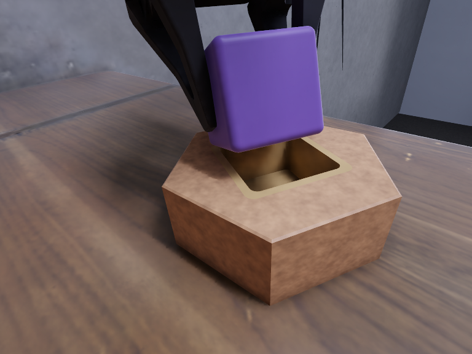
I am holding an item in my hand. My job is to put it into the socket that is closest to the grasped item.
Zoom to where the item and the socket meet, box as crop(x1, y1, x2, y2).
crop(150, 0, 410, 260)
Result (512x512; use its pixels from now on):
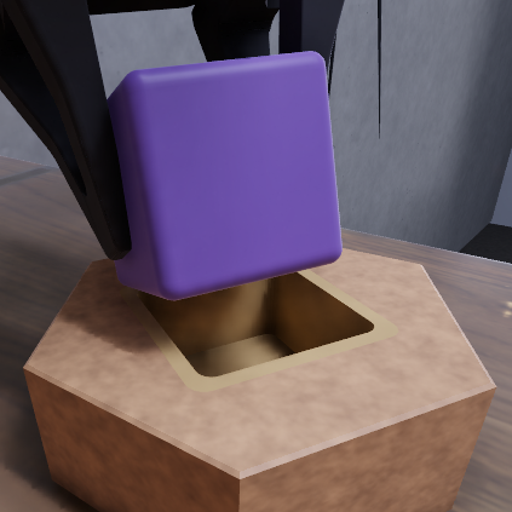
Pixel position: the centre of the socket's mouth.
[246, 308]
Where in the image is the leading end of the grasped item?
[220, 276]
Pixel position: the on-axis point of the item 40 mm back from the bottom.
[193, 95]
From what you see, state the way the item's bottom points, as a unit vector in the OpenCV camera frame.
[0.18, 0.95, 0.26]
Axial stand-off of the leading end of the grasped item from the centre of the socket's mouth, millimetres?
8.1 mm
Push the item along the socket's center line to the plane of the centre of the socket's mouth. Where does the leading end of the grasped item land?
[220, 306]
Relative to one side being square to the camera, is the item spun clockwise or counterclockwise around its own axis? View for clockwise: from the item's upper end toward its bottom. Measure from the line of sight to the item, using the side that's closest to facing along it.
counterclockwise
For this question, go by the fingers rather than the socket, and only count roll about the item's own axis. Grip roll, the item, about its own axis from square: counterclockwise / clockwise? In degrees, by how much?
counterclockwise, 1 deg
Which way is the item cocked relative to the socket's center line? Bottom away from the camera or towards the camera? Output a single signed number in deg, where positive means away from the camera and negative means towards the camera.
-17
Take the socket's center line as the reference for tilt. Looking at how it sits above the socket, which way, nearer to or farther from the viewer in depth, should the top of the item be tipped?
Toward the viewer
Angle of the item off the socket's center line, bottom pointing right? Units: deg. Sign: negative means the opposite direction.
9
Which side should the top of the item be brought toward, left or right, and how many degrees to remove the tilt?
Right, 9°
